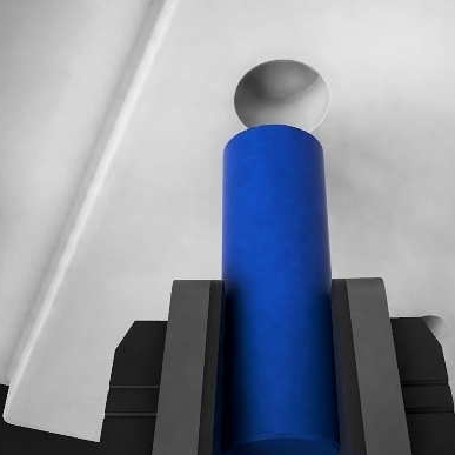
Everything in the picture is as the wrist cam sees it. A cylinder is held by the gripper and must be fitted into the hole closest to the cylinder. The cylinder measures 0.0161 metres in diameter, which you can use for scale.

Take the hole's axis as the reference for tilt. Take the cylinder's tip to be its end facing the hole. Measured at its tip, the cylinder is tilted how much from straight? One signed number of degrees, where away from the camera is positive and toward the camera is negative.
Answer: -14.5°
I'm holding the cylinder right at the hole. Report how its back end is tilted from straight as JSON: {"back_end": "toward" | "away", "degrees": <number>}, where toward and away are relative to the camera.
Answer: {"back_end": "away", "degrees": 14.5}
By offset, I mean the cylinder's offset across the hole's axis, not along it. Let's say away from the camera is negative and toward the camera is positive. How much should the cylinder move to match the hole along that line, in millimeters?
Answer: -3.5 mm
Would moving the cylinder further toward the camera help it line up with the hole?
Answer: No
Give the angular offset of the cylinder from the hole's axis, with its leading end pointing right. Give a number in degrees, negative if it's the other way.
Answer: 1.3
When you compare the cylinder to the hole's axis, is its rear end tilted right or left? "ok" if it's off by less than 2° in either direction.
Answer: ok
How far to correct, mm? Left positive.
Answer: -2.0 mm
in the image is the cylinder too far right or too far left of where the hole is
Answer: too far left
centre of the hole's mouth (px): (282, 101)
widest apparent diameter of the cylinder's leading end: 101 px
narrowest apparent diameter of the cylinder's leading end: 62 px
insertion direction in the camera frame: [-0.05, -0.72, 0.69]
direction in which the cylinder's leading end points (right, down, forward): [-0.03, -0.87, 0.49]
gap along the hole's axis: 19.4 mm
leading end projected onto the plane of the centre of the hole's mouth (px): (269, 85)
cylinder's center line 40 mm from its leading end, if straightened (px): (283, 351)
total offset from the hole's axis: 4.1 mm
